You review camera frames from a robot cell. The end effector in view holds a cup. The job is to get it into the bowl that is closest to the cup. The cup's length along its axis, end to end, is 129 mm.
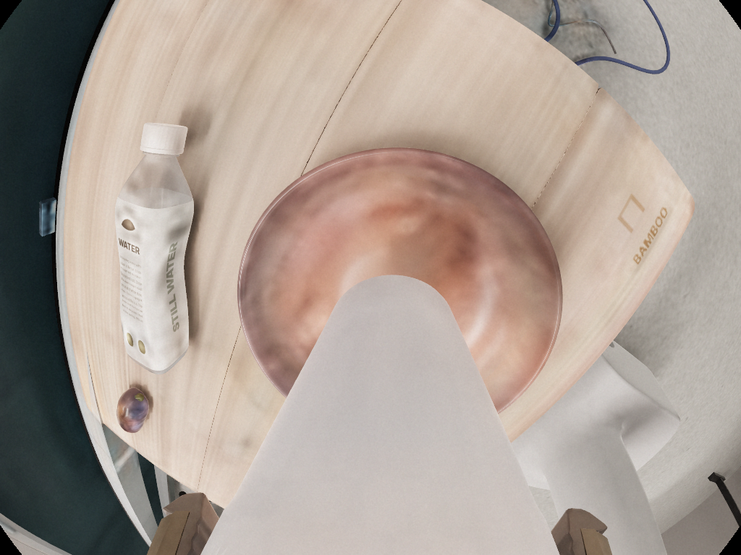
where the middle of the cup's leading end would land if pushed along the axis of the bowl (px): [394, 307]
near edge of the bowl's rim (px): [415, 155]

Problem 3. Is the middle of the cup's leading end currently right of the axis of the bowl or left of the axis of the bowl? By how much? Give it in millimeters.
left, 2.5 mm

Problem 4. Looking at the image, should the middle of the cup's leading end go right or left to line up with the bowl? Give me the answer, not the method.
right
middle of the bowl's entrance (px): [395, 333]

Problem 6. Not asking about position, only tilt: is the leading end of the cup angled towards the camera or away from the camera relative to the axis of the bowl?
towards

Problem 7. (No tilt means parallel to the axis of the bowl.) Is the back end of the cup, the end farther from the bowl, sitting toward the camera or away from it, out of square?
Away from it
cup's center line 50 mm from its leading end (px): [390, 407]
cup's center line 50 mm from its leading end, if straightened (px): [382, 390]
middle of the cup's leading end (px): [392, 324]

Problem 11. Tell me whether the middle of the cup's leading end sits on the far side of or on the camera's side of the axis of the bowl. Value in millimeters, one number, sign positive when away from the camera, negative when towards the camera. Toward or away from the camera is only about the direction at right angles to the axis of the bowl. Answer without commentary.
-16.9

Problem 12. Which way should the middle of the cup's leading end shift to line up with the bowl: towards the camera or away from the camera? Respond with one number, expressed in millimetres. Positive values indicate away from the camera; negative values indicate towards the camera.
16.9
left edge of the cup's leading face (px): [332, 320]

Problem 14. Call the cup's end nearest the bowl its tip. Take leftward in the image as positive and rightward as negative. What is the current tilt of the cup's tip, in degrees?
5°

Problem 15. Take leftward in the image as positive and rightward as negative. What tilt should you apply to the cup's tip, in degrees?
-5°
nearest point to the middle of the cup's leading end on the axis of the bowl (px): [393, 352]
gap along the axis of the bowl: 20.0 mm
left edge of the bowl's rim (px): [241, 310]
